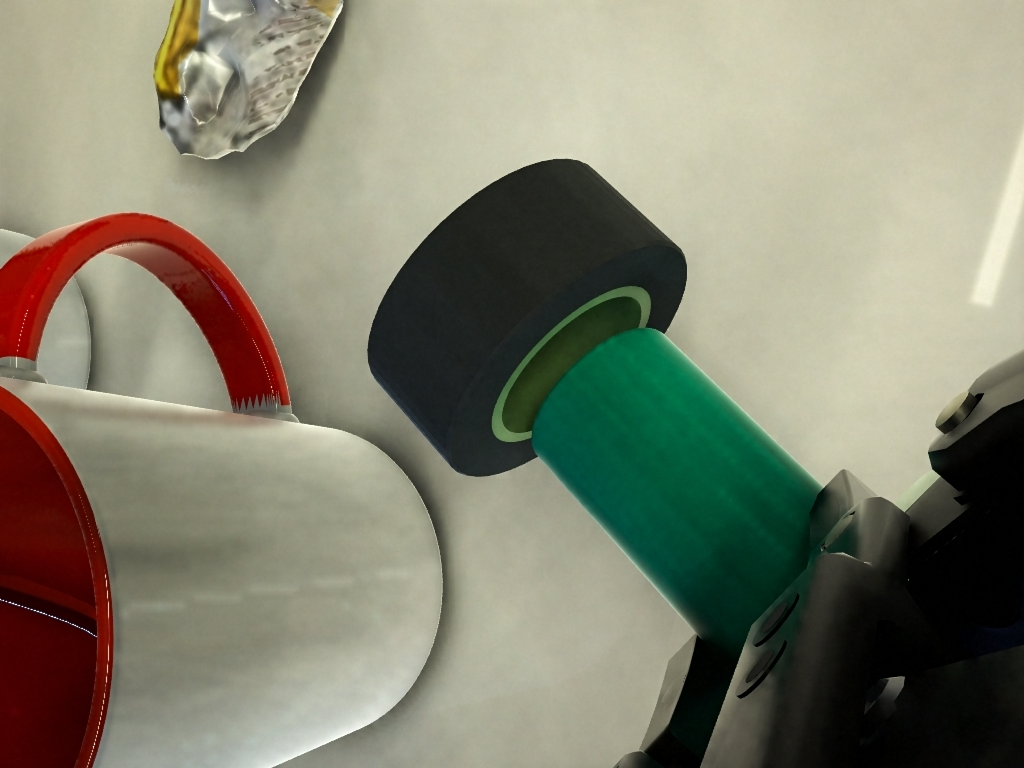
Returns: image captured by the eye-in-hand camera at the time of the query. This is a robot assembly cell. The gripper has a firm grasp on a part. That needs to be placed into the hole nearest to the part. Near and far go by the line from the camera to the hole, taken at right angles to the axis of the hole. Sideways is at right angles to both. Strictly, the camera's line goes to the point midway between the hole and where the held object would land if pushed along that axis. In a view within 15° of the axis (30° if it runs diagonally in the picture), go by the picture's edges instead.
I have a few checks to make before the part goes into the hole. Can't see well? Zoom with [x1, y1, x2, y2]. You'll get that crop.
[440, 200, 870, 630]
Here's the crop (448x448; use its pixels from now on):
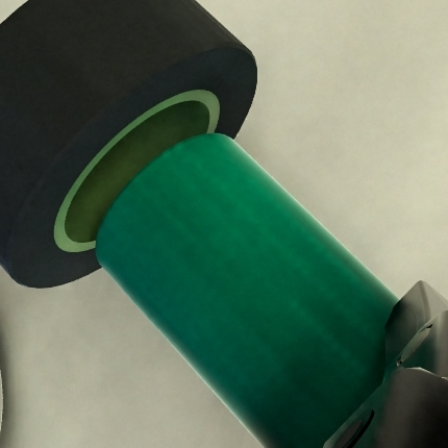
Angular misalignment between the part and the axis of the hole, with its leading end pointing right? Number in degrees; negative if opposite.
0
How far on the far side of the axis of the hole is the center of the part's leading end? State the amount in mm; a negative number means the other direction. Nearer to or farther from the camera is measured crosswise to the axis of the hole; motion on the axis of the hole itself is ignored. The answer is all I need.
6.1
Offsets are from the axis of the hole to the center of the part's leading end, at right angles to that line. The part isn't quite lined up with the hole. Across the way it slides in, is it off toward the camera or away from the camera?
away
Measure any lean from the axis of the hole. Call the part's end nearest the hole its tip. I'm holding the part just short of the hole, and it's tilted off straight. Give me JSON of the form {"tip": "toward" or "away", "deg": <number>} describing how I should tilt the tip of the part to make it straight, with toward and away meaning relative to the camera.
{"tip": "toward", "deg": 6}
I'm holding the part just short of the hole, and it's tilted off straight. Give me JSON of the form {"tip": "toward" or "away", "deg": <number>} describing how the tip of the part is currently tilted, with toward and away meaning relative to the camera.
{"tip": "away", "deg": 6}
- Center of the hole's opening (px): x=138, y=173
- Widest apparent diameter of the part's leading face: 182 px
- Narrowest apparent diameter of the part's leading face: 80 px
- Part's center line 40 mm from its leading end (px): x=343, y=386
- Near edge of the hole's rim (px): x=112, y=146
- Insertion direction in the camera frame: [-0.63, -0.67, 0.39]
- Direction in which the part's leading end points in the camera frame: [-0.59, -0.65, 0.49]
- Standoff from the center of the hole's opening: 4.0 mm
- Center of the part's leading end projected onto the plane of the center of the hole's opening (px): x=148, y=184
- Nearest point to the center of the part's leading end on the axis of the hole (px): x=155, y=191
